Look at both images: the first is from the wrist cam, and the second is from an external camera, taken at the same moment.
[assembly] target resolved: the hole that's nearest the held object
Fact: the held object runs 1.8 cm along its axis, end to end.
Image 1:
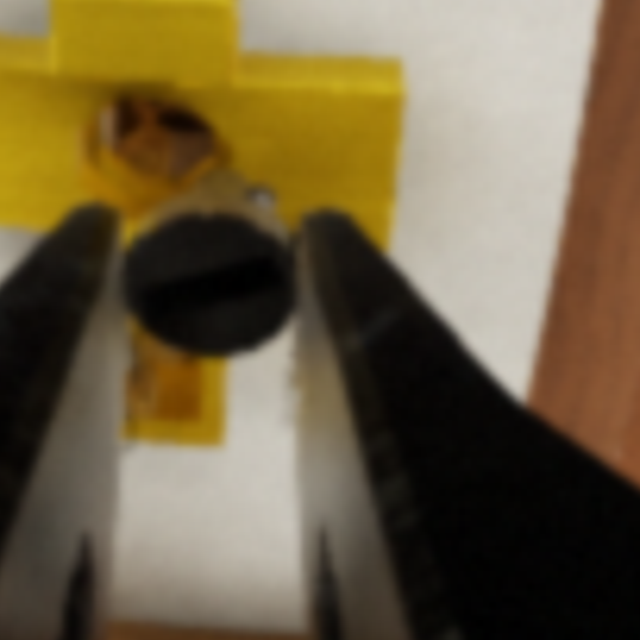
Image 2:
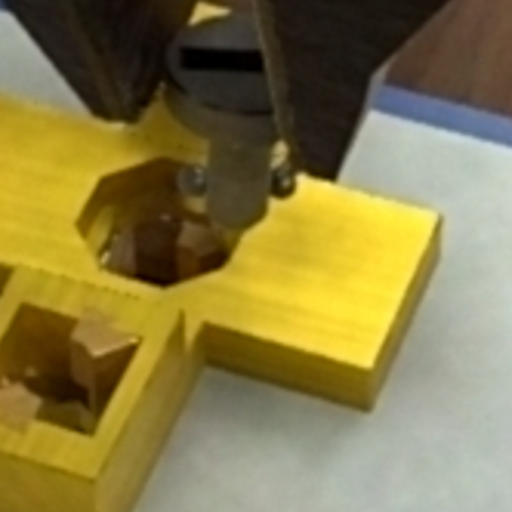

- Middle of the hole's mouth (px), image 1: (151,163)
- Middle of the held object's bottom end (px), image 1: (223,190)
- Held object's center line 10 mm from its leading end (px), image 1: (216,240)
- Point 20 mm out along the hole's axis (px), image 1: (120,292)
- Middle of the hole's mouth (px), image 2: (162,221)
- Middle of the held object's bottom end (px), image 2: (235,219)
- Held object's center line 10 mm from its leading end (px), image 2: (241,134)
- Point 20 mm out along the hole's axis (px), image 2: (155,70)
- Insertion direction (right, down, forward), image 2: [0.00, 0.67, 0.74]
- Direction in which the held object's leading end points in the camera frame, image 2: [-0.06, 0.76, 0.65]
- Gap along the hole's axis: 0.35 cm
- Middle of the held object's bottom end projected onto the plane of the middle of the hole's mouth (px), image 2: (235,243)
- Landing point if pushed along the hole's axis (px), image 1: (226,170)
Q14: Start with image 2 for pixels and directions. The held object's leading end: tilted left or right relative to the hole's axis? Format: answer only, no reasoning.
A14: Left
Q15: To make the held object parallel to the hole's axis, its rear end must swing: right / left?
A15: Left
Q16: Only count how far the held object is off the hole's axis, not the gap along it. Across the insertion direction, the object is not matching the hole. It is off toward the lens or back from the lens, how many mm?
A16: Toward the lens, 3.0 mm.
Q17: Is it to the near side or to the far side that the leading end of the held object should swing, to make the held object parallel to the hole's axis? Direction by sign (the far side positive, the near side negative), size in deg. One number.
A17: 8
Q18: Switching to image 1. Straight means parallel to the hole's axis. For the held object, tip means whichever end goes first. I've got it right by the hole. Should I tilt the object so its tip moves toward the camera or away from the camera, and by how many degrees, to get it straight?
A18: Tip toward the camera, 9°
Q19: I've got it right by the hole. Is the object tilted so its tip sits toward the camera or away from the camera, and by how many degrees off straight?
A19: Tip away from the camera, 9°
